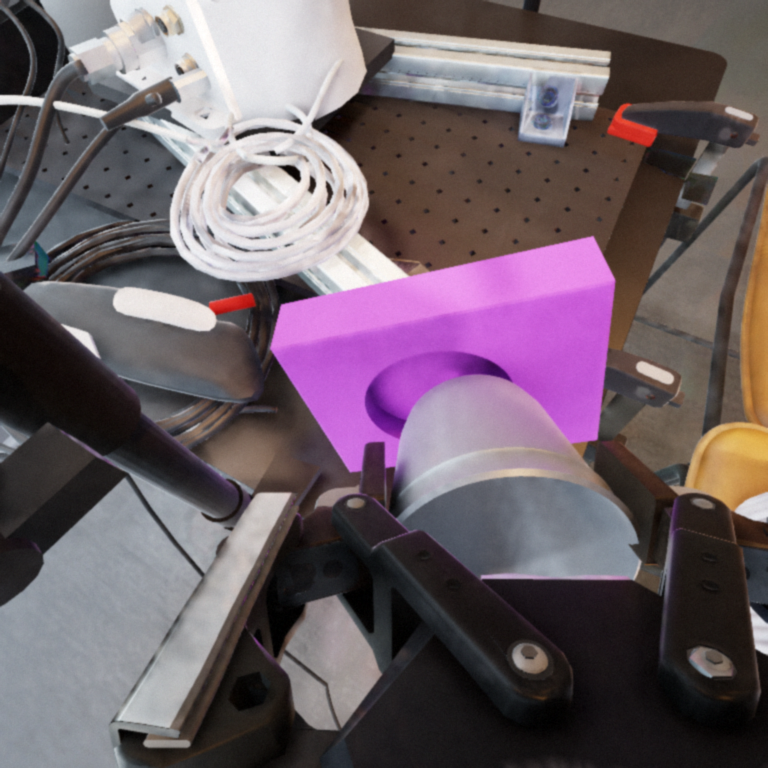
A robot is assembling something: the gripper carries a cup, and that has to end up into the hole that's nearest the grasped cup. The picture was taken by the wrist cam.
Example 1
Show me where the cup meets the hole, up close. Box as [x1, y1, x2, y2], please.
[270, 250, 630, 610]
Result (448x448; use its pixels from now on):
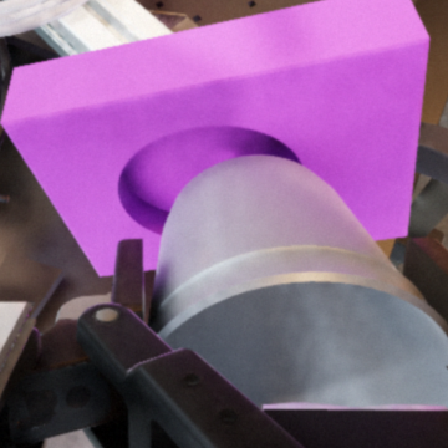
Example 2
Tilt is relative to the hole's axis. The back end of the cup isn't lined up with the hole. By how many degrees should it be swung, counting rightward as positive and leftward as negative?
-3°
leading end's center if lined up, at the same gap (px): (212, 217)
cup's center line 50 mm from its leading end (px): (277, 331)
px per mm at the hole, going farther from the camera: 1.8
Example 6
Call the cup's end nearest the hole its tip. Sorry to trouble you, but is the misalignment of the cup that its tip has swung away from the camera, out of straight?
Yes
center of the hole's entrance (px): (210, 191)
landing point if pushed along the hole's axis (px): (246, 197)
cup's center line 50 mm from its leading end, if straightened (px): (268, 366)
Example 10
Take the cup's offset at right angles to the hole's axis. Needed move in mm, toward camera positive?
5.9 mm
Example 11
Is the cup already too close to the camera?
No
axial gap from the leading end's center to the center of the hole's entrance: 11.6 mm
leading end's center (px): (250, 224)
